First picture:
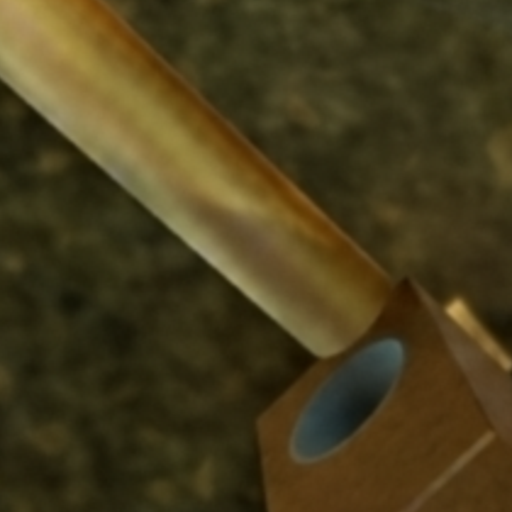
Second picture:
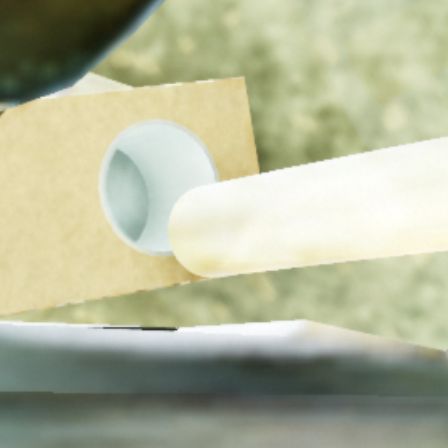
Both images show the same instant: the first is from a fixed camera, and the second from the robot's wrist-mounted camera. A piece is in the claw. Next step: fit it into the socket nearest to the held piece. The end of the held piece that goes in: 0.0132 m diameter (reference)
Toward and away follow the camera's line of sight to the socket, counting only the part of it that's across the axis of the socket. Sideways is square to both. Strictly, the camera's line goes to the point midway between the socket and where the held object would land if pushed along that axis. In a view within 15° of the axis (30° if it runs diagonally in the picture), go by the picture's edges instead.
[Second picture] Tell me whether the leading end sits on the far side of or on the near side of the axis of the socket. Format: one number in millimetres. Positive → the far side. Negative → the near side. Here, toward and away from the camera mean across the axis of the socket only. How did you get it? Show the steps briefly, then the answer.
The second picture: leading end at (203, 232), socket at (160, 187)
The first picture: leading end at (359, 322), socket at (347, 398)
Let g be the gap along the axis, d the offset away from the second picture's camera, and s the offset downward in the second picture
s ≈ 7.5 mm
In the second picture it looks 4.6 mm out along the axis: 0.51 g + 0.86 d - 0.03 s = 4.6
In the first picture it looks 5.0 mm out along the axis: 0.93 g + 0.35 d - 0.07 s = 5.0
Solving: g = 4.9 mm, d = 2.7 mm
=> 2.7

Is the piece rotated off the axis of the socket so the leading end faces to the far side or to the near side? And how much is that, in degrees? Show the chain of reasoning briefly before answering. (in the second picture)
If it were straight, the piece would be seen about 32° from end-on
It's seen about 30° from end-on
Its tail end leans 32 - 30 = 2° to the near side, so its leading end points to the far side
=> 2 degrees to the far side

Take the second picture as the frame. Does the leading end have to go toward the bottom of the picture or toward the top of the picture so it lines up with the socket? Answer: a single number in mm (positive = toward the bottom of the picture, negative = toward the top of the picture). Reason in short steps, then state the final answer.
Leading end at (203, 232), socket at (160, 187)
Gap along the axis ≈ 4.9 mm
Pushed straight in, it lands at (185, 235)
Its miss has a component of 51.3 px toward the bottom of the picture
Scale that way ≈ 6.88 px/mm
Offset = 51.3 / 6.88 = 7.5 mm
=> -7.5
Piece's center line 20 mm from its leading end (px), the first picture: (235, 209)
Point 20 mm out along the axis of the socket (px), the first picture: (224, 289)
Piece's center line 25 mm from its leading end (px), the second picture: (297, 216)
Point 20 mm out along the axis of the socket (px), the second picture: (234, 172)
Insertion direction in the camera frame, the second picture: [-0.55, 0.09, 0.83]
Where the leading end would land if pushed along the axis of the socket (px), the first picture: (387, 348)

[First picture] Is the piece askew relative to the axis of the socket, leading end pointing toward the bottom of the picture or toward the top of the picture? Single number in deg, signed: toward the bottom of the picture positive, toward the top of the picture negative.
0
